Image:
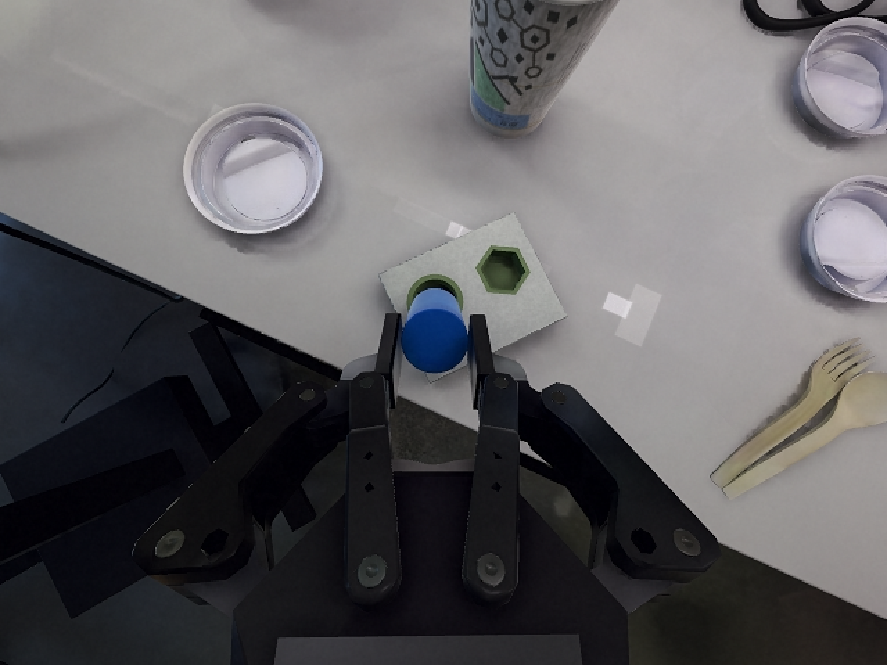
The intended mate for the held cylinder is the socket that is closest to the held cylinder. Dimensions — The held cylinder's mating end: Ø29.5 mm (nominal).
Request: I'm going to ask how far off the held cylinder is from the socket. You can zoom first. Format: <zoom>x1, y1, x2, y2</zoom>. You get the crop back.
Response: <zoom>350, 220, 530, 400</zoom>
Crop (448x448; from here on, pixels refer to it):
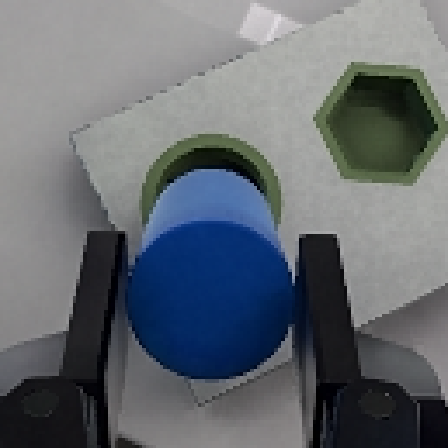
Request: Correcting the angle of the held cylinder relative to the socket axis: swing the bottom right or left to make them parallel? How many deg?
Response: 1 degree left
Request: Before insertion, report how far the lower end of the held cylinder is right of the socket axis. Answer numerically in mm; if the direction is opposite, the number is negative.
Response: 0
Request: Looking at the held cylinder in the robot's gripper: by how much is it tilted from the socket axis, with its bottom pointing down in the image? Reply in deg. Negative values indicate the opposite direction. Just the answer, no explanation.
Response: -21
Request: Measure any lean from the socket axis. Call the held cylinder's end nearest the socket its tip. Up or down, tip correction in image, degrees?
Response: Down 21°
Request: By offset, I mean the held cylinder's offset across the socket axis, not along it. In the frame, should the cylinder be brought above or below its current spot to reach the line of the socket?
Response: Above
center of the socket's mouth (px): [211, 203]
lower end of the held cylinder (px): [211, 229]
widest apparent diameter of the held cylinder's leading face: 123 px
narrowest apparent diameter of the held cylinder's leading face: 119 px
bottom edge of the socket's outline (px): [211, 260]
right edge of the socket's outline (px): [269, 203]
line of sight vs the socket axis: 10 degrees
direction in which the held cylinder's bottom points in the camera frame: [-0.02, -0.27, 0.96]
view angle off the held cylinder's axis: 13 degrees
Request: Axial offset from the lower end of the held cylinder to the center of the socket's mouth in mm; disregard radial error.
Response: Can't tell exactly when looking along the axis: probably 0 to 22 mm. A side view would help.
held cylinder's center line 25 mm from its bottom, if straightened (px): [212, 212]
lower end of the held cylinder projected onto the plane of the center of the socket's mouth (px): [211, 238]
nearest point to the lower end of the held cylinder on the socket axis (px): [212, 191]
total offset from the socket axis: 9 mm
